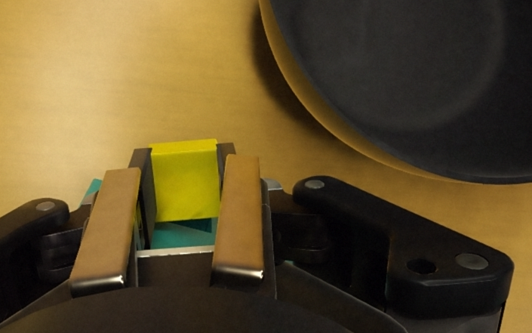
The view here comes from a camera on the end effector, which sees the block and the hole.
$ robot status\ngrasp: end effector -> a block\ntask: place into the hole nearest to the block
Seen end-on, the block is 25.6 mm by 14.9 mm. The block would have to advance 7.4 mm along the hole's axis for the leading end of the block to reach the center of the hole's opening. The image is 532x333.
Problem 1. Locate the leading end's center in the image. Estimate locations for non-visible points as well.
(188, 212)
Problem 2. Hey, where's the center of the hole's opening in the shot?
(178, 214)
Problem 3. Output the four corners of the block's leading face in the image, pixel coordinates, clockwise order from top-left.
(155, 208), (220, 202), (223, 217), (153, 223)
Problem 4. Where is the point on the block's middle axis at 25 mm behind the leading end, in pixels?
(182, 148)
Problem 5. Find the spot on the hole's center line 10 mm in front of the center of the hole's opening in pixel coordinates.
(184, 192)
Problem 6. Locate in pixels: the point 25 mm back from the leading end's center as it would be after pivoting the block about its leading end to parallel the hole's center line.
(206, 152)
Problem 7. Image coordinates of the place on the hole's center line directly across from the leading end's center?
(182, 198)
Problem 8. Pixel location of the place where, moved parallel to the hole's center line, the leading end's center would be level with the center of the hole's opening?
(183, 229)
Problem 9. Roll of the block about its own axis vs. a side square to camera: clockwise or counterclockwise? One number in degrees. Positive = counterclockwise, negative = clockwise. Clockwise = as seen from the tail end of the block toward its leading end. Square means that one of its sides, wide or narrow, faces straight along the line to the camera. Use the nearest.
-2
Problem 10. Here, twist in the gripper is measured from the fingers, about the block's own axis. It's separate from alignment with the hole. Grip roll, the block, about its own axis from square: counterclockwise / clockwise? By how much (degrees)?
counterclockwise, 1°
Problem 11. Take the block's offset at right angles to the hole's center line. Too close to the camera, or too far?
Too close.
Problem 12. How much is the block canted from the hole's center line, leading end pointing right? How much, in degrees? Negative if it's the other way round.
20
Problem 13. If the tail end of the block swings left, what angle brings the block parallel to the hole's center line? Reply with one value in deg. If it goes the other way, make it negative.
-20
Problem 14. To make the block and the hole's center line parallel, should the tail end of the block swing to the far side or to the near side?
near side
